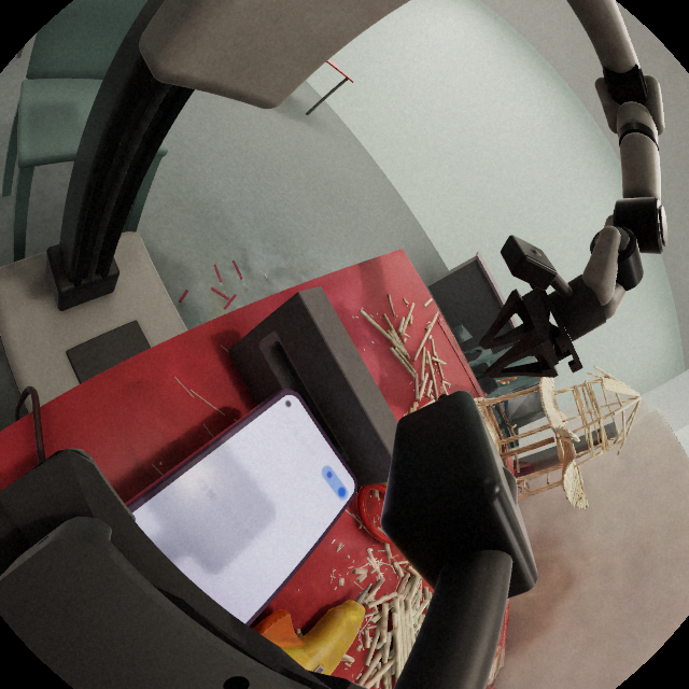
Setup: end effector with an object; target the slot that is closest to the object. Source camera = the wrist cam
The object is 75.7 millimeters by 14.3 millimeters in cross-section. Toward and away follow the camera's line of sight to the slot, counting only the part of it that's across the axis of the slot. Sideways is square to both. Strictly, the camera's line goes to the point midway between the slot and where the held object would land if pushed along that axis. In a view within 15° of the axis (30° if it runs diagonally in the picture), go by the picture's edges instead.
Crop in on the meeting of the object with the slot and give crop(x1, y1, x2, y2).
crop(70, 120, 490, 540)
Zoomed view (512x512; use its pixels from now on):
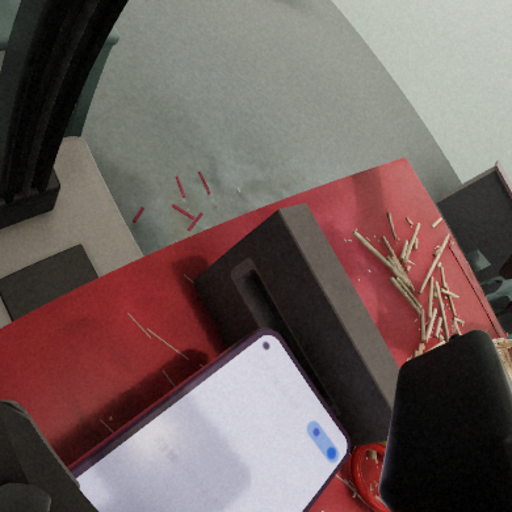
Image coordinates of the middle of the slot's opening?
[283, 343]
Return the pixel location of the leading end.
[308, 389]
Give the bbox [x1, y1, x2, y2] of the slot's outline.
[234, 267, 334, 411]
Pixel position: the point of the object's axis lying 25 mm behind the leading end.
[276, 422]
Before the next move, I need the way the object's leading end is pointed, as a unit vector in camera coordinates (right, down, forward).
[0.51, -0.38, 0.77]
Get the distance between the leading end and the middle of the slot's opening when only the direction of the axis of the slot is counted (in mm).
7 mm
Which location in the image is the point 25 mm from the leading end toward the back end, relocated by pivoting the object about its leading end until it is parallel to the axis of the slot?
[276, 418]
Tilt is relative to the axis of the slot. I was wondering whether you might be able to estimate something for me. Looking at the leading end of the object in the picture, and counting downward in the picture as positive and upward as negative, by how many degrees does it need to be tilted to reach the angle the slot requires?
+3°
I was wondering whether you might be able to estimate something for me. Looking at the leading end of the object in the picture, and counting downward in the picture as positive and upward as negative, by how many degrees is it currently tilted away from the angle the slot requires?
-3°
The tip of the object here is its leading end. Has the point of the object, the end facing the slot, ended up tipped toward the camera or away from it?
Toward the camera
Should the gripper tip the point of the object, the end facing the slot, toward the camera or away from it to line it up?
Away from it
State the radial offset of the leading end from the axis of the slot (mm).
25 mm
